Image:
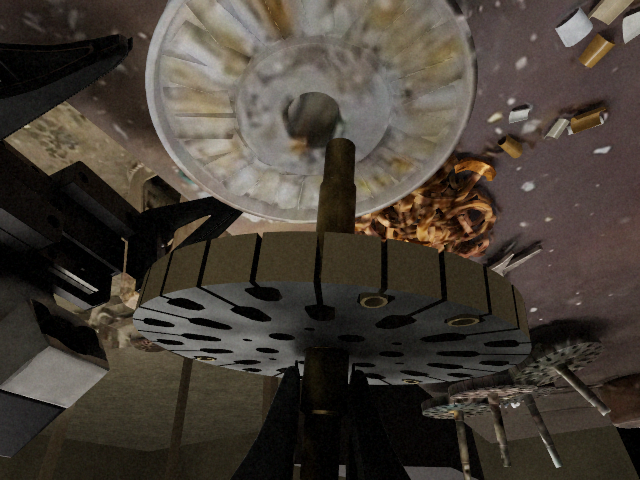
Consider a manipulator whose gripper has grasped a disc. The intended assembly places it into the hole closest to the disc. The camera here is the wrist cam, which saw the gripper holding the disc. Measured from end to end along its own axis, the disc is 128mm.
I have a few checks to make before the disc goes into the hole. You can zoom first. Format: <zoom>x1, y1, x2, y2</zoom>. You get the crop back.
<zoom>250, 90, 430, 270</zoom>
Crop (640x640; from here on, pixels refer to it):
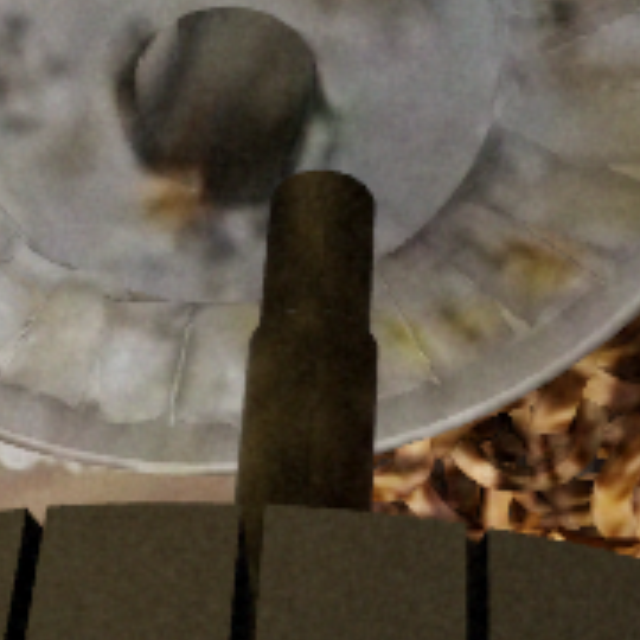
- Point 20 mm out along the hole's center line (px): [234, 216]
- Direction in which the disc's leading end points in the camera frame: [0.07, -0.88, 0.47]
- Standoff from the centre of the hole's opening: 0.22 cm
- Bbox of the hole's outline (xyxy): [120, 8, 333, 189]
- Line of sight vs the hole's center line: 36°
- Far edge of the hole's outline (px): [237, 189]
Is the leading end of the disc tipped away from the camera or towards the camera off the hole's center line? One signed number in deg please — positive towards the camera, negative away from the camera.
9
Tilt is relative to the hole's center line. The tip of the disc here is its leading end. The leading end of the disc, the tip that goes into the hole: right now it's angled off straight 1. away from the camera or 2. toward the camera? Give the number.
2
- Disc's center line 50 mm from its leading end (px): [299, 561]
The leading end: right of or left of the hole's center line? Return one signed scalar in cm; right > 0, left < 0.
1.04
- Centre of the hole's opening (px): [227, 104]
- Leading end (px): [322, 204]
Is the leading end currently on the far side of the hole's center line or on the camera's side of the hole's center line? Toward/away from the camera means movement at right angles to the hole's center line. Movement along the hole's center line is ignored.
Far side
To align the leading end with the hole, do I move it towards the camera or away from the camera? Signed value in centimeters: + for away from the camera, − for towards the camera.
-1.46
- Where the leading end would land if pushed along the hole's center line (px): [321, 193]
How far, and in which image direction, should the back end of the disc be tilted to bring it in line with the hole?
8° to the right
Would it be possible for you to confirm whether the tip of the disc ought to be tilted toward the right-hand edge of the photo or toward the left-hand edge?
It ought to be tilted toward the left-hand edge.
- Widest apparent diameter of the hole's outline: 213 px
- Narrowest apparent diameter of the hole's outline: 180 px
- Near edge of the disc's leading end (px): [319, 168]
